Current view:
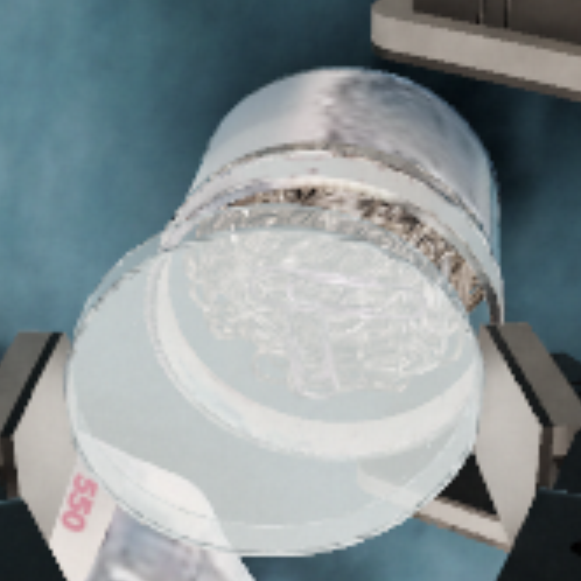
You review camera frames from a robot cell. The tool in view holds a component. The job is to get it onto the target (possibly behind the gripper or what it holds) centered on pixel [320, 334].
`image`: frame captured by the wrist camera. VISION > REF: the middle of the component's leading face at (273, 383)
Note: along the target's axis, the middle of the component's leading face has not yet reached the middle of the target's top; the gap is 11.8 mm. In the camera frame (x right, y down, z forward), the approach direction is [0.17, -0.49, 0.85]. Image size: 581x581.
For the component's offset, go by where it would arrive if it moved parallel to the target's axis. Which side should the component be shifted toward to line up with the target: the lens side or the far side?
the lens side
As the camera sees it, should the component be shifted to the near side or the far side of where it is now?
the near side
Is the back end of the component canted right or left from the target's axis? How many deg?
right, 10°
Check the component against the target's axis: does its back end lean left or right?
right
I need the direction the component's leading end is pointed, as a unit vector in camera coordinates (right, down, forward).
[-0.02, -0.44, 0.90]
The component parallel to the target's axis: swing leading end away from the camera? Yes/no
no
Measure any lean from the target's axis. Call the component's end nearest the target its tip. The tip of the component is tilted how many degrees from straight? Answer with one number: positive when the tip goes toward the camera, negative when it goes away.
-6°
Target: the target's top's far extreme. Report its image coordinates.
(290, 457)
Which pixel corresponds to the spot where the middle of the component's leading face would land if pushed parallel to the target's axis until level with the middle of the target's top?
(286, 335)
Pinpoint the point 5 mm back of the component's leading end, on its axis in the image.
(274, 404)
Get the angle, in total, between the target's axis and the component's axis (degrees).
11°
